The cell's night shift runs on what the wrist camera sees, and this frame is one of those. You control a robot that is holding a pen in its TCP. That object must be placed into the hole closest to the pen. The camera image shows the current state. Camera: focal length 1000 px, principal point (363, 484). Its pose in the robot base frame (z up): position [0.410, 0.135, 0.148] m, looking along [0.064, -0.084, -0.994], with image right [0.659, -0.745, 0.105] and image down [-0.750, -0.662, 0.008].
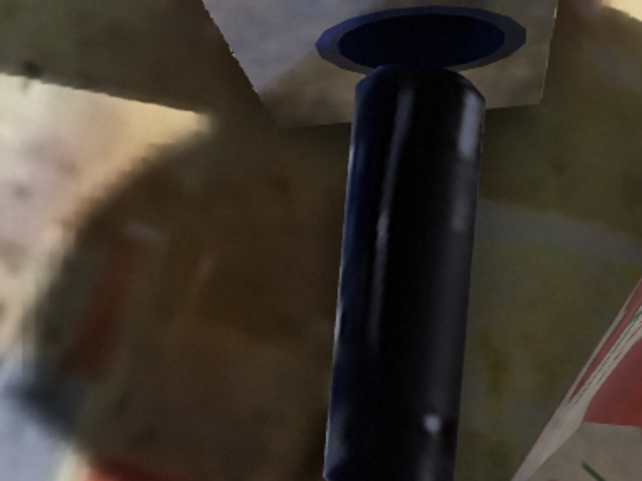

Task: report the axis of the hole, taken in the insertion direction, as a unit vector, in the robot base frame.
[0.71, 0.70, 0.00]

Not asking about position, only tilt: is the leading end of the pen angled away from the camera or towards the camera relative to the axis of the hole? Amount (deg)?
Away, 1 degree

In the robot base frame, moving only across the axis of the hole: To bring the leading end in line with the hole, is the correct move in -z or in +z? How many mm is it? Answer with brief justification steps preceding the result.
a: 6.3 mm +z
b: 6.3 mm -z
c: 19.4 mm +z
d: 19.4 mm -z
Move right ≈ 0.2 mm, along [0.69, -0.70, 0.18]
Move away from the camera ≈ -6.4 mm, along [0.13, -0.13, -0.98]
z: 0.2 × 0.18 + -6.4 × -0.98 = 6.3 mm
Final answer: a

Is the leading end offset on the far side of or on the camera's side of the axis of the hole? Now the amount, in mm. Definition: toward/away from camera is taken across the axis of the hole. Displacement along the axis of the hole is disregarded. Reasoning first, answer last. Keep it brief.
Leading end at (421, 78), hole at (421, 43)
Gap along the axis ≈ 1.6 mm
Pushed straight in, it lands at (420, 65)
Its miss has a component of 21.7 px away from the camera
Scale that way ≈ 3.38 px/mm
Offset = 21.7 / 3.38 = 6.4 mm
Final answer: Far side, 6.4 mm

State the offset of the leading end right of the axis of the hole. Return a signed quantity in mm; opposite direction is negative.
-0.2

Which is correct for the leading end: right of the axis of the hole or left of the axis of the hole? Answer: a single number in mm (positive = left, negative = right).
0.2

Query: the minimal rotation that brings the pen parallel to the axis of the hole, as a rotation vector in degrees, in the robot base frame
[0, 0, 9]

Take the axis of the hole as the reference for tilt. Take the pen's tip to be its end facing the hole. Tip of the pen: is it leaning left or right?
Right.

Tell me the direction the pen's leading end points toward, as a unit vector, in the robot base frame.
[0.81, 0.59, 0.00]
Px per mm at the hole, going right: 8.5
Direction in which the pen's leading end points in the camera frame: [0.09, -1.00, 0.00]
